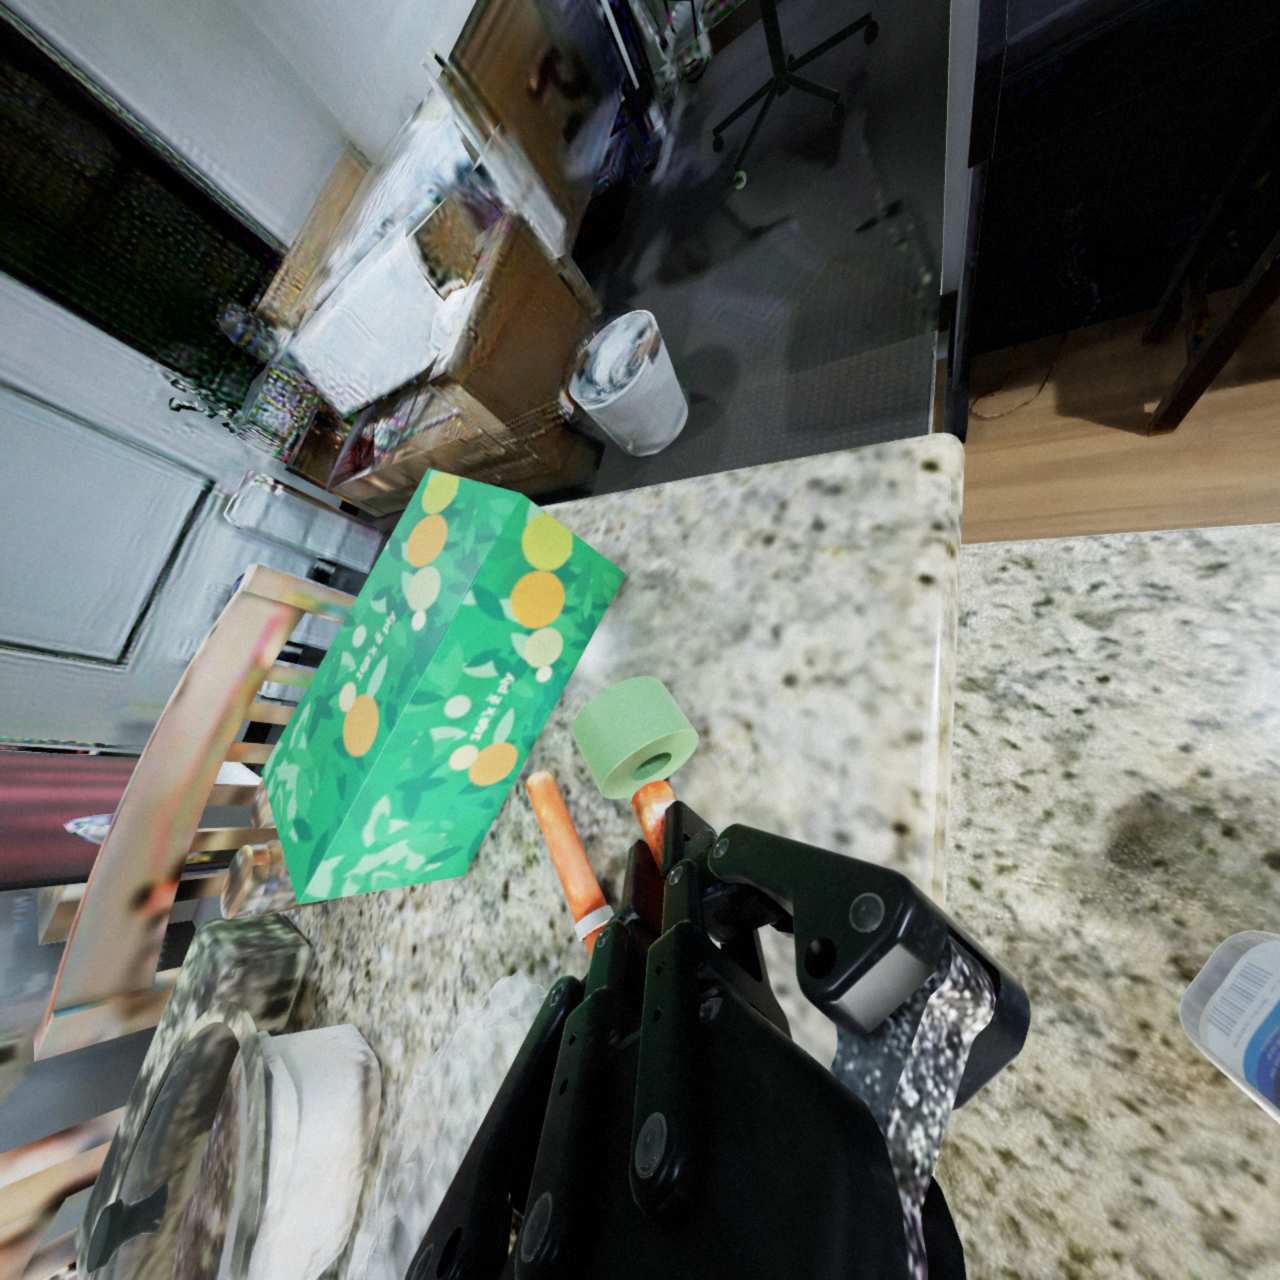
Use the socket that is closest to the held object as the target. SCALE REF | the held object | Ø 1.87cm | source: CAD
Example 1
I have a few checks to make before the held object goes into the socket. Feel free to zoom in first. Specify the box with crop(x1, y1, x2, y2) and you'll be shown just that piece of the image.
crop(570, 740, 690, 860)
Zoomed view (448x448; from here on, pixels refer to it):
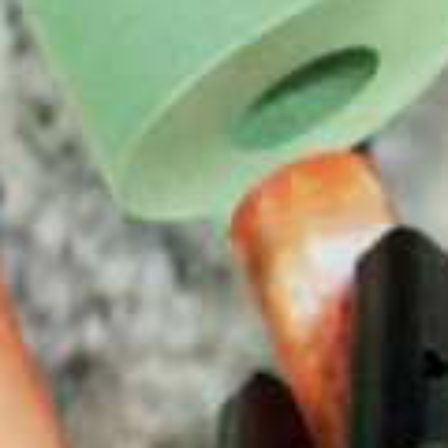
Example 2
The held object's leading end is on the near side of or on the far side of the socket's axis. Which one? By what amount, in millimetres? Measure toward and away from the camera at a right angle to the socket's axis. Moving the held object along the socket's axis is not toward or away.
3.4 mm to the near side
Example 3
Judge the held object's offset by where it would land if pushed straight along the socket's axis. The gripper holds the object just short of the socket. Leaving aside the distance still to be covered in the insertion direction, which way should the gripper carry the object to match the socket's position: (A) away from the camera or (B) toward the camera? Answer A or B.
A
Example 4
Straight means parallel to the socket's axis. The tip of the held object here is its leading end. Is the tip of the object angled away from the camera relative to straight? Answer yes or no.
yes
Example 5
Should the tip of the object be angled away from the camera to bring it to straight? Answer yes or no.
no
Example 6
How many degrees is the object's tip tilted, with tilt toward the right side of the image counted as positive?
3°
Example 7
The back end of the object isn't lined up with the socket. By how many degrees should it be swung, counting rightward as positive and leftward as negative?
+3°
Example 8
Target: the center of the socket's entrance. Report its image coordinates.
[306, 99]
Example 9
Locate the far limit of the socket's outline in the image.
[319, 125]
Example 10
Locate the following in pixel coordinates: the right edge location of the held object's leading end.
[375, 166]
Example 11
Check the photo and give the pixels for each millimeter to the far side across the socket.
2.9
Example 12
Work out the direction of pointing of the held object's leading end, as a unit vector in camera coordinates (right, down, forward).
[-0.37, -0.55, 0.75]
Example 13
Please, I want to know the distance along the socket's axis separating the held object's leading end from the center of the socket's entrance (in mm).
11.8
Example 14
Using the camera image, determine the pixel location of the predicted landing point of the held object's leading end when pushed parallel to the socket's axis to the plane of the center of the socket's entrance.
[255, 119]
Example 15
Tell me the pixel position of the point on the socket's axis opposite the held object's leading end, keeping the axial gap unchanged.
[355, 184]
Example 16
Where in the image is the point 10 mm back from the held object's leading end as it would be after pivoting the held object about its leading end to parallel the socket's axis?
[347, 286]
